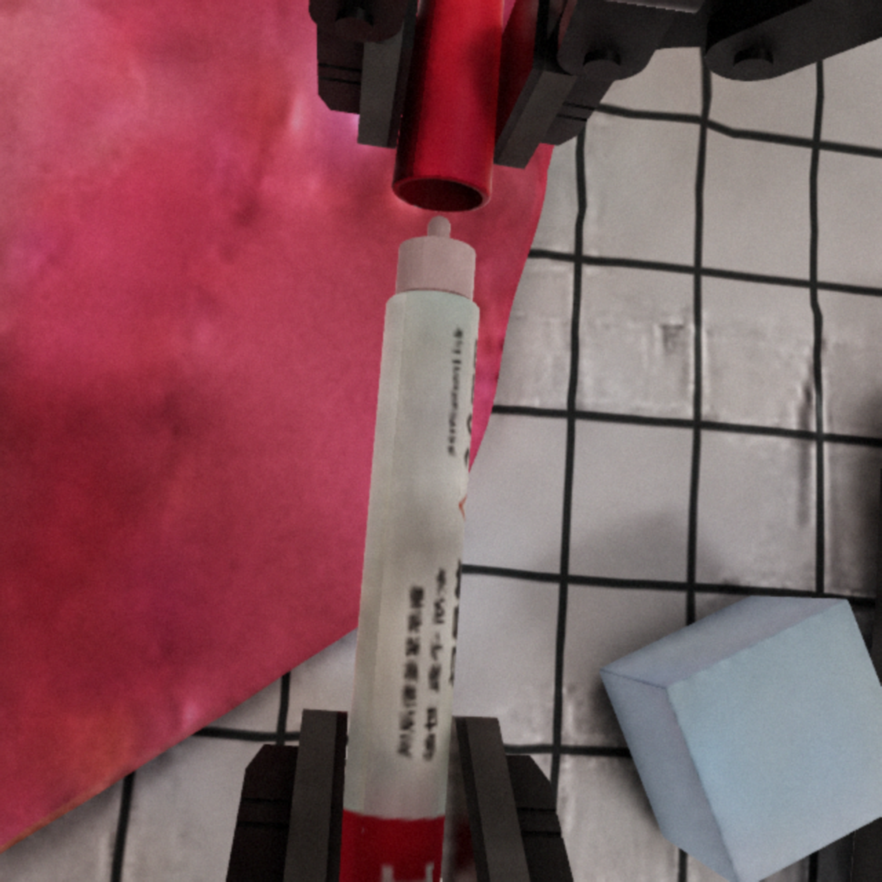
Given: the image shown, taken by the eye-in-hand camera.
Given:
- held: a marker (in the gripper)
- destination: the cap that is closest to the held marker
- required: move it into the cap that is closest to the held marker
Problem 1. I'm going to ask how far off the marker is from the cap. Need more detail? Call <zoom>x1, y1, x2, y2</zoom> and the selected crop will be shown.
<zoom>220, 90, 620, 490</zoom>
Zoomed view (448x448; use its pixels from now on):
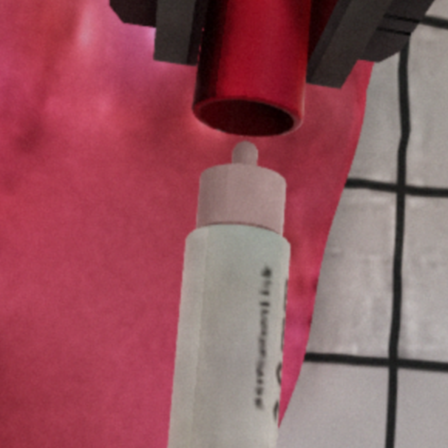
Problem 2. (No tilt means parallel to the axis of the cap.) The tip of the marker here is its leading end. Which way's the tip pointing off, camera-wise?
Away from the camera.
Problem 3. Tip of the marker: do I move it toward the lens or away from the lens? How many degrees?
Toward the lens, 4°
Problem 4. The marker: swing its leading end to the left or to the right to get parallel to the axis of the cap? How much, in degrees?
2 degrees right
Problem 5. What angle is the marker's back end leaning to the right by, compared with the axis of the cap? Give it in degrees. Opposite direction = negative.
2
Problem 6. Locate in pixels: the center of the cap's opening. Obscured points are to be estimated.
(246, 118)
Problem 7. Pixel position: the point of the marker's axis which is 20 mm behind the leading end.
(236, 272)
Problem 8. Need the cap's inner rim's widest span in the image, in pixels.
95
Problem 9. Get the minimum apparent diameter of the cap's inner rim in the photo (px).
35
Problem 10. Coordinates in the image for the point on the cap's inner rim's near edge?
(248, 100)
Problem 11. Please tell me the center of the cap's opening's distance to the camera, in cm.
16.8 cm
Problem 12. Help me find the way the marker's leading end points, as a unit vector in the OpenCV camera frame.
[0.07, -0.98, 0.19]
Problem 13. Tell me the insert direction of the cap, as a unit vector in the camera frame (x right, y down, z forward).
[0.10, -0.99, 0.12]
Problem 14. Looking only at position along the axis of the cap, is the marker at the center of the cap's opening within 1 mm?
No
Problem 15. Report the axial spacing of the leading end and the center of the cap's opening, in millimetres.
4
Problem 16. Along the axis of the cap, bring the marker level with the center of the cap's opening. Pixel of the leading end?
(248, 118)
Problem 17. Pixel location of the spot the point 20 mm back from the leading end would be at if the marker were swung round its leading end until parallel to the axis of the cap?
(231, 274)
